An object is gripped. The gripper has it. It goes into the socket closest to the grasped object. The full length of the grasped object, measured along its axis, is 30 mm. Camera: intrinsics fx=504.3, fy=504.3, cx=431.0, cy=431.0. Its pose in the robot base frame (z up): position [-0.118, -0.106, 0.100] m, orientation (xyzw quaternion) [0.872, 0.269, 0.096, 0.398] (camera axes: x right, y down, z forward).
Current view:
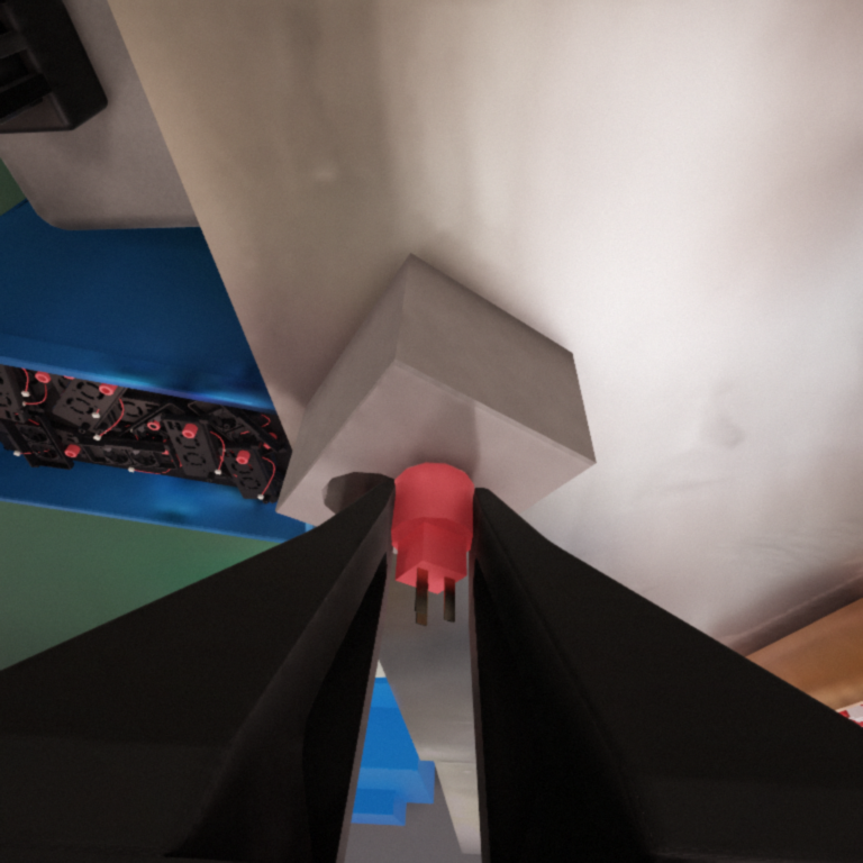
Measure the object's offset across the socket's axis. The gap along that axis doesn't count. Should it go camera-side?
No.
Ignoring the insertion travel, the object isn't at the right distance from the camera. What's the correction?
Move it farther from the camera.
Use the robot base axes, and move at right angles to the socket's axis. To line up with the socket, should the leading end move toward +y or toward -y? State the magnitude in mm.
14.4 mm -y
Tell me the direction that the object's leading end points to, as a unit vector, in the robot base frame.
[-0.01, -0.01, -1.00]
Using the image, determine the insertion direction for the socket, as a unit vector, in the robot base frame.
[0.00, 0.00, -1.00]
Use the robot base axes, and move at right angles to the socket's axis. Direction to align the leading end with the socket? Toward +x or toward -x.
-x
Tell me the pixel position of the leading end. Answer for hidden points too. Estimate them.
x=434, y=485
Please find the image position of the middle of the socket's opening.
x=369, y=500
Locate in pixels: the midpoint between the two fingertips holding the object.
x=433, y=511
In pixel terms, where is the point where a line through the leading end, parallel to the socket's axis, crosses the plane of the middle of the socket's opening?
x=434, y=483
